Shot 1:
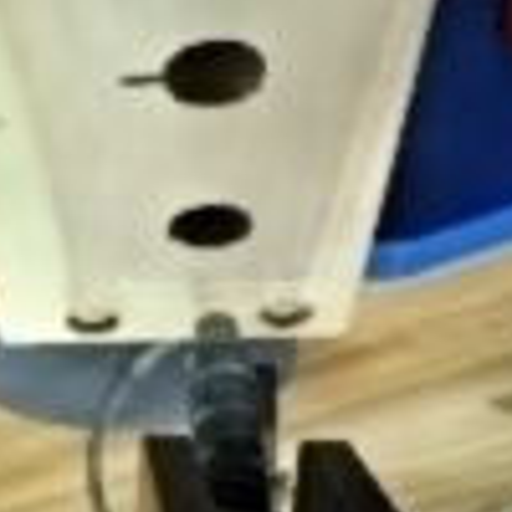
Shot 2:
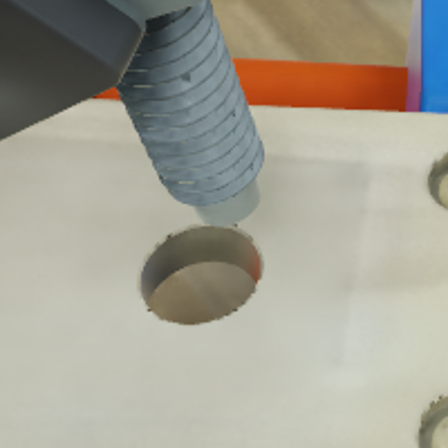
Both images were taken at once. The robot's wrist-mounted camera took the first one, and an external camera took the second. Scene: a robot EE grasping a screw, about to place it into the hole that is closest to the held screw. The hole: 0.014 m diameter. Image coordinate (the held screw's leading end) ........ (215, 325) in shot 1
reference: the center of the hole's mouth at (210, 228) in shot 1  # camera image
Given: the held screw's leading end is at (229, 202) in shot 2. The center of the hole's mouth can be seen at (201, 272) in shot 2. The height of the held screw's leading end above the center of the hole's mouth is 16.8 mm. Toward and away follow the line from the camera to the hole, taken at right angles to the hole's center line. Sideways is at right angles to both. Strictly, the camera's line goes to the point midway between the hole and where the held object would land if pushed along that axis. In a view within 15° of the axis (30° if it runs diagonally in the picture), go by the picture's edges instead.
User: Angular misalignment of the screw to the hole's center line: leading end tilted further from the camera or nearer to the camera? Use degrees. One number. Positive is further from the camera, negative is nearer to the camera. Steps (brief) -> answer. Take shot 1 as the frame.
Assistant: If it were straight, the screw would be seen about 63° from end-on
It's seen about 51° from end-on
Its rear end leans 63 - 51 = 12° nearer to the camera, so its leading end points further from the camera
=> 12
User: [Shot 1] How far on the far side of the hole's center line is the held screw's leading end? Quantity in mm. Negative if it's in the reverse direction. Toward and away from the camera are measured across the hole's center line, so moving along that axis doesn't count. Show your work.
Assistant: Shot 1: leading end at (215, 325), hole at (210, 228)
Shot 2: leading end at (229, 202), hole at (201, 272)
Let g be the gap along the axis, d the offset away from shot 1's camera, and s the offset to the right in shot 1
s ≈ 0.2 mm
In shot 1 it looks 16.1 mm out along the axis: 0.85 g + 0.52 d = 16.1
In shot 2 it looks 3.4 mm across the axis (right is positive): 0.98 d + 0.17 s = 3.4
Solving: g = 16.8 mm, d = 3.4 mm
=> 3.4
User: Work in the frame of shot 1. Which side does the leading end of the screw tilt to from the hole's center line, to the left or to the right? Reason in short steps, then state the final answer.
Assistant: Leading end at (215, 325)
30 mm back along its center line: (230, 477)
If it were straight, that would be at (220, 495)
The difference has a component of 10.0 px to the right
At about 6.61 px/mm, that's 10.0 / 6.61 = 1.5 mm
Its rear end leans asin(1.5 / 30) = 3° that way, so its leading end points to the left
=> left
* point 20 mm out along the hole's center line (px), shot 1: (214, 333)
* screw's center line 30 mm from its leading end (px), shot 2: (161, 40)
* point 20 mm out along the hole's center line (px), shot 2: (197, 190)
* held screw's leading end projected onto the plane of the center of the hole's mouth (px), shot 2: (231, 269)
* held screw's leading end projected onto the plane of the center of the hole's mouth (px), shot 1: (212, 238)
